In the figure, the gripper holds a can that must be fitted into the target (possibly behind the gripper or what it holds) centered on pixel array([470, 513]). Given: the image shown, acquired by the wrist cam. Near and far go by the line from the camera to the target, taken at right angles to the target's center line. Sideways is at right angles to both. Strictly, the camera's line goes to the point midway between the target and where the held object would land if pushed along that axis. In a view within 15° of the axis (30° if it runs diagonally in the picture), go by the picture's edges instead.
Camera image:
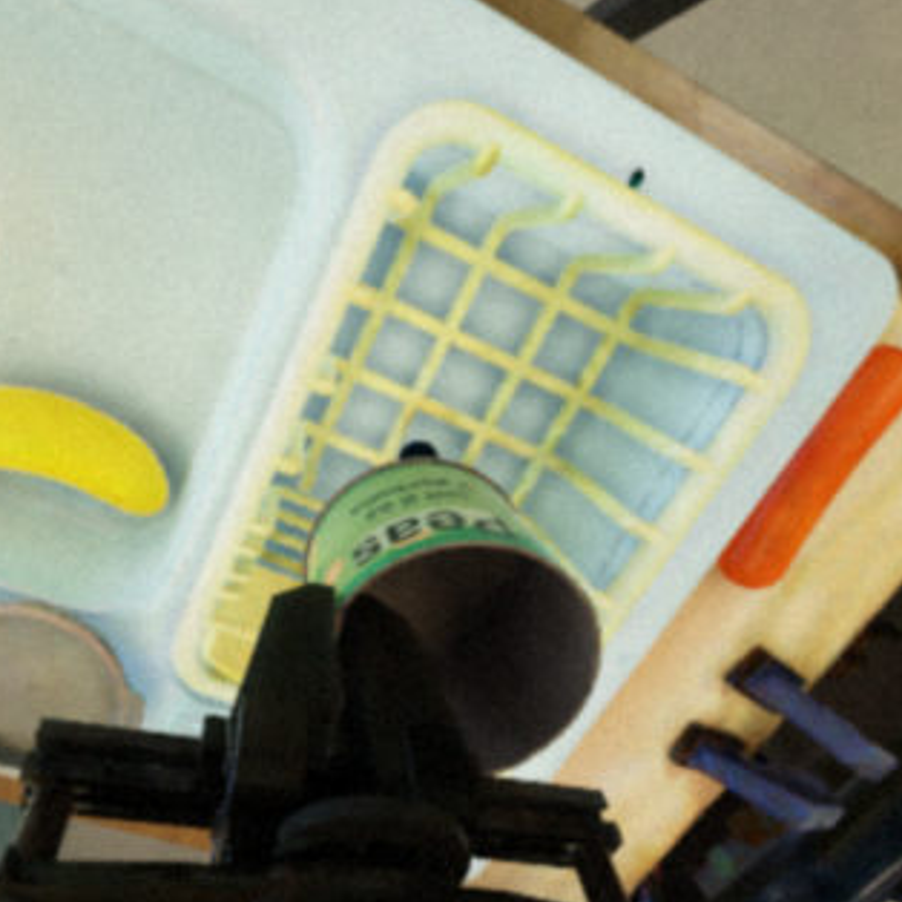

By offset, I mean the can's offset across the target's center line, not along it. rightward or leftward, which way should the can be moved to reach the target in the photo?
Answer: rightward

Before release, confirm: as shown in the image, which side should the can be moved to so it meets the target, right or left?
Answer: Right

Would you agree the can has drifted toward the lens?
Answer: No

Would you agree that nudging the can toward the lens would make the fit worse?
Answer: No

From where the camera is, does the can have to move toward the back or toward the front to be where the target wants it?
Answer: front
